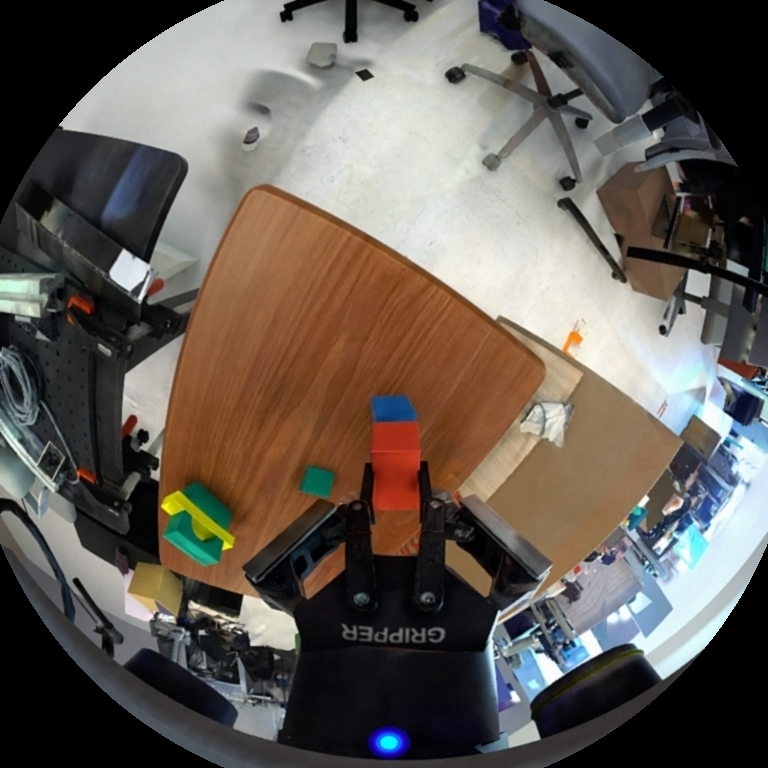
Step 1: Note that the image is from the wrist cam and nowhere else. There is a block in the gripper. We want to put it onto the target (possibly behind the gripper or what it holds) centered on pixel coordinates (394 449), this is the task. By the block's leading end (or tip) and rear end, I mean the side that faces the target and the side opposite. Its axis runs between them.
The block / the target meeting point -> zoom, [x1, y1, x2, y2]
[330, 370, 470, 510]
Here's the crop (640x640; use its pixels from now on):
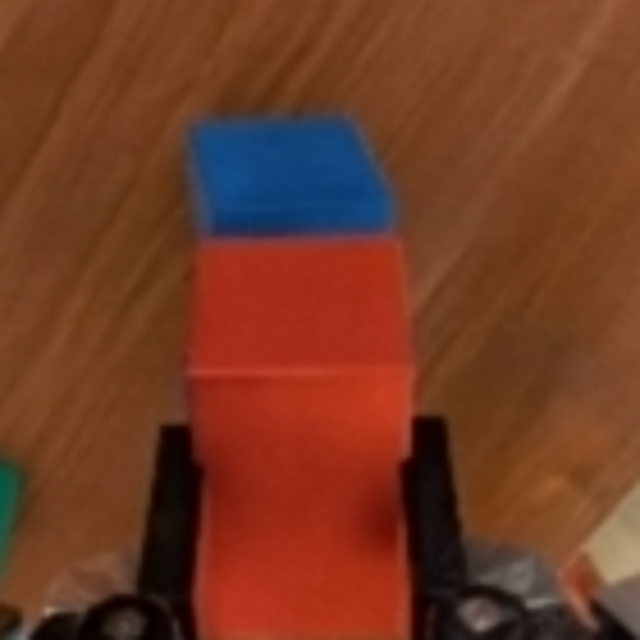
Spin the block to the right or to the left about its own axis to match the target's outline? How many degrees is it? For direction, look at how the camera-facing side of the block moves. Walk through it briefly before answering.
Across its leading end, its midline runs from [211, 383] to [396, 379]
Matched to the target, that would run from [211, 377] to [395, 386]
So it's rolled about 6° to the left
=> 6° right
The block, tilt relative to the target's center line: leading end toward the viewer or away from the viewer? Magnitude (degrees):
1° toward
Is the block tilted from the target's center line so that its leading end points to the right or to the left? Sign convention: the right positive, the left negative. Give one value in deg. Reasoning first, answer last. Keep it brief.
Leading end at [303, 382]
20 mm back along its center line: [303, 475]
If it were straight, that would be at [332, 466]
The difference has a component of 30.0 px to the left
At about 6.81 px/mm, that's 30.0 / 6.81 = 4.4 mm
Its rear end leans asin(4.4 / 20) = 13° that way, so its leading end points to the right
=> 13
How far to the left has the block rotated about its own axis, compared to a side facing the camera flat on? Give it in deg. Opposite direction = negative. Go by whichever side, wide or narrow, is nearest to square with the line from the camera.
1
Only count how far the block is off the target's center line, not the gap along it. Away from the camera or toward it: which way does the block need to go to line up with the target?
away
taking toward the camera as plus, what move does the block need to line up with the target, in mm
-1.7 mm
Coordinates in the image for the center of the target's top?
[295, 362]
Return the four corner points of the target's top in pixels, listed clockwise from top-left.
[213, 211], [399, 200], [363, 485], [203, 501]
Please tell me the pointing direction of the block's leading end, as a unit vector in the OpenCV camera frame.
[0.03, -0.50, 0.86]
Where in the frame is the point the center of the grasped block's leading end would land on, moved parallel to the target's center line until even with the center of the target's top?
[294, 354]
